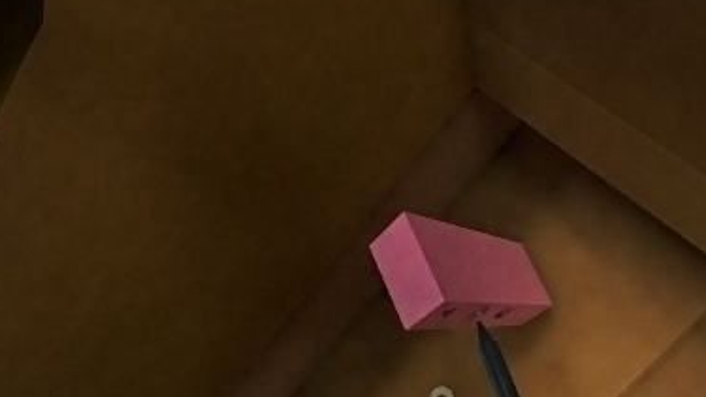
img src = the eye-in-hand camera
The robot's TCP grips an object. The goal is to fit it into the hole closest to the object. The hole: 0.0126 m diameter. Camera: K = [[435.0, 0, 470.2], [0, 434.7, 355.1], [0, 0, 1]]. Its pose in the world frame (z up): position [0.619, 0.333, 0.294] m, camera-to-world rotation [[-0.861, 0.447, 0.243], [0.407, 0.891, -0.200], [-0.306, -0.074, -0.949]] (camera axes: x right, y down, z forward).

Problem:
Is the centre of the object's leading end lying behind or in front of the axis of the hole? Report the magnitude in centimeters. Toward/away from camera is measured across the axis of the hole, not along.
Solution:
Unclear from this view: probably between 1.00 cm in front and 0.50 cm behind. I'd look again from closer, or from another side.

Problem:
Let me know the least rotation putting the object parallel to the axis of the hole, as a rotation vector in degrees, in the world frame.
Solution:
[-13, 0, 0]

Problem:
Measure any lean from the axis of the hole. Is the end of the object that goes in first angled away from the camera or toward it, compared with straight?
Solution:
away

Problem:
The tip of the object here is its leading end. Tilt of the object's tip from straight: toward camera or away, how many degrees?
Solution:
Away, 13°

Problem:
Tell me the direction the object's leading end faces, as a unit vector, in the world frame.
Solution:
[-0.01, -0.97, -0.23]

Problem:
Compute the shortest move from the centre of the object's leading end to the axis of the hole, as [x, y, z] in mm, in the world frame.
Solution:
[-0.8, 0.0, -4.4]
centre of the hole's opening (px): (478, 313)
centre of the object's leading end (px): (478, 321)
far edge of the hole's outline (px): (479, 316)
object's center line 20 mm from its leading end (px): (491, 355)
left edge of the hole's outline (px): (466, 318)
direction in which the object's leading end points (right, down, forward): [-0.32, -0.85, 0.41]
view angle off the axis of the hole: 74 deg
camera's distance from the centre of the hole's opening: 22.4 cm
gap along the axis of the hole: 0.53 cm
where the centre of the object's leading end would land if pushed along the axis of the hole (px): (474, 312)
